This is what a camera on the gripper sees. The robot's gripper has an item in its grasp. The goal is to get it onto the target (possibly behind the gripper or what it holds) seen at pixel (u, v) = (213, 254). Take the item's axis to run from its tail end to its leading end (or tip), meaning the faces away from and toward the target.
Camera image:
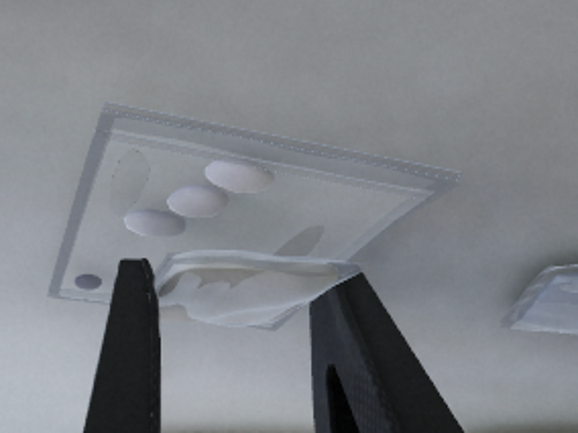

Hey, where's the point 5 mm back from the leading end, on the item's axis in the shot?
[232, 307]
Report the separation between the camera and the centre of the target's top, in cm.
13.7 cm
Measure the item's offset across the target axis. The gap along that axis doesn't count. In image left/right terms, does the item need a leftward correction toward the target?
Yes
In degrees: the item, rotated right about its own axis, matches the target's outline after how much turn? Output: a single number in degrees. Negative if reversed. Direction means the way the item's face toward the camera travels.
2
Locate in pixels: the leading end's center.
[232, 276]
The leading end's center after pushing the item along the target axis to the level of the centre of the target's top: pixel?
[233, 254]
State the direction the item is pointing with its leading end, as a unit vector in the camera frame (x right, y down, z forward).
[0.00, -0.93, 0.36]
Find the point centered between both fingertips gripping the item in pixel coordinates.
[234, 281]
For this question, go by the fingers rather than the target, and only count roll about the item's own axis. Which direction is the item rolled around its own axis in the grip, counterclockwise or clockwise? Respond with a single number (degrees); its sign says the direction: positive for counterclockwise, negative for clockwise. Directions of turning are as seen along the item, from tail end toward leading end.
-5
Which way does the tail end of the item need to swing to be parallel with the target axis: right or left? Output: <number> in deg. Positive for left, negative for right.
4
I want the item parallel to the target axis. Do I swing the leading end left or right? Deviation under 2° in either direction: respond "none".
Right
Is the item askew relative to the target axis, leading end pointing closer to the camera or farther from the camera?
Closer
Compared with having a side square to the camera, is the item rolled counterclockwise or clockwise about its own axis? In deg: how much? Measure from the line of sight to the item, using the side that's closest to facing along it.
14° clockwise
